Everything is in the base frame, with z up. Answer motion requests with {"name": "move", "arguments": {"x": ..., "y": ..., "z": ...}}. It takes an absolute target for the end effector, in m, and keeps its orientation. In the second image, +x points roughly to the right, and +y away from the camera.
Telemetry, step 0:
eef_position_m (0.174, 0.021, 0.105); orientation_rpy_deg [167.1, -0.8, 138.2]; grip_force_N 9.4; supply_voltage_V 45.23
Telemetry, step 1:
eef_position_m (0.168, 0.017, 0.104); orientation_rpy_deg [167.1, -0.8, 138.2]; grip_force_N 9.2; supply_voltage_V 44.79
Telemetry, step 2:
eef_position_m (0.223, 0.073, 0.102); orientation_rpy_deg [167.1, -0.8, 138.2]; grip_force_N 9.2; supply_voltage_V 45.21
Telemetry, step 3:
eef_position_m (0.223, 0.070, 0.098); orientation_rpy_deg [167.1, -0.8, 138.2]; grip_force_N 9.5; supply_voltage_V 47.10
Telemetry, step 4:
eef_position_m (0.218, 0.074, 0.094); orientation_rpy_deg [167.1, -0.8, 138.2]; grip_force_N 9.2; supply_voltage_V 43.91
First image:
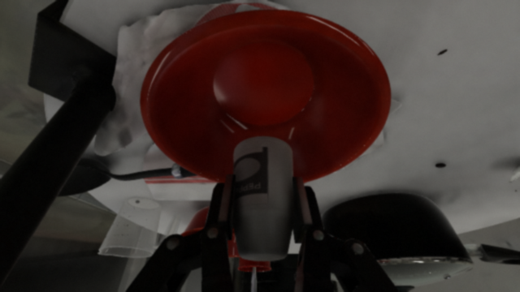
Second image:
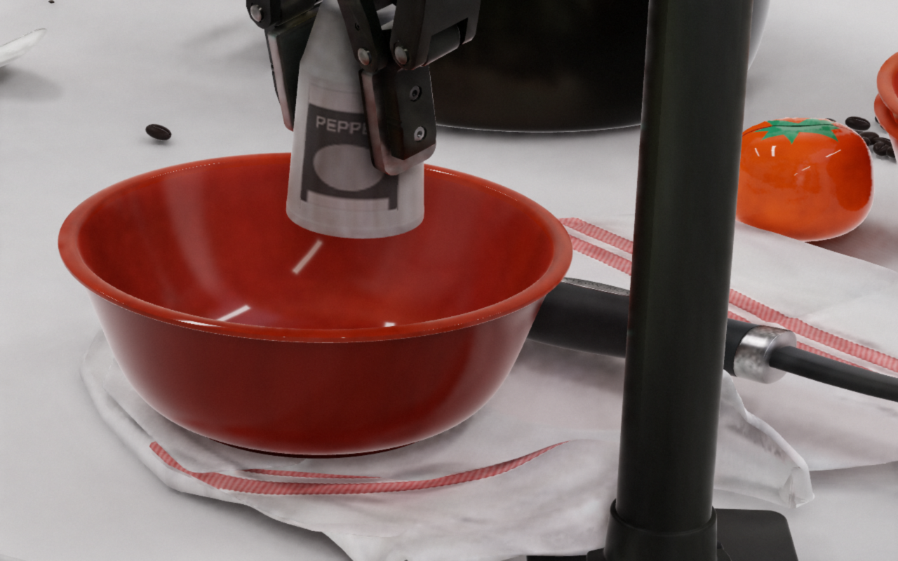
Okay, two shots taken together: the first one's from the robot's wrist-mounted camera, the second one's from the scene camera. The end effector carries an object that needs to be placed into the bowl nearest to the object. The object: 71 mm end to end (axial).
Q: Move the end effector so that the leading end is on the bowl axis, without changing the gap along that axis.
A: {"name": "move", "arguments": {"x": 0.207, "y": 0.063, "z": 0.094}}
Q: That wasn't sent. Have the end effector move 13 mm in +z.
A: {"name": "move", "arguments": {"x": 0.218, "y": 0.074, "z": 0.107}}
